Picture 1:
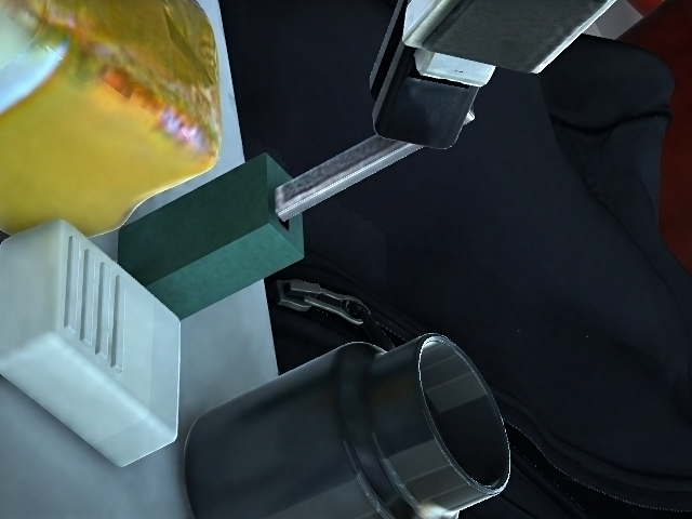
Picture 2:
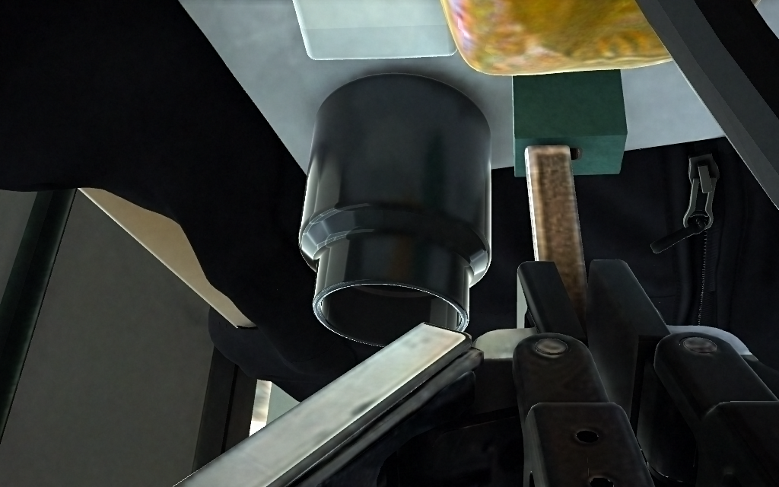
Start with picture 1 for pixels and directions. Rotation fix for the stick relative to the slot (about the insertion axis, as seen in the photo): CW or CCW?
CCW

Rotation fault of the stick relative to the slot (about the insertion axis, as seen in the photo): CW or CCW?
CW

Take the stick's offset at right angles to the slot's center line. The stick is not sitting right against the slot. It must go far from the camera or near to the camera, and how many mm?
Far from the camera, by 4.5 mm.

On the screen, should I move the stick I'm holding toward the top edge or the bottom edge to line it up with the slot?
bottom

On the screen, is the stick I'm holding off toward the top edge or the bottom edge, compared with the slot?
top

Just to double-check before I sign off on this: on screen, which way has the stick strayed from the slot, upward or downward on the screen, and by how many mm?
Upward, 1.8 mm

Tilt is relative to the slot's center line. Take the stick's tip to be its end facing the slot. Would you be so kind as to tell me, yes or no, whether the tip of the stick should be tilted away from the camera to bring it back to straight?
Yes

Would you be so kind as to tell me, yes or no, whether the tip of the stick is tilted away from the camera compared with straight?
No

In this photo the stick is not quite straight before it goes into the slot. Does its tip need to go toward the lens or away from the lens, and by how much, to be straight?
Away from the lens, 3°
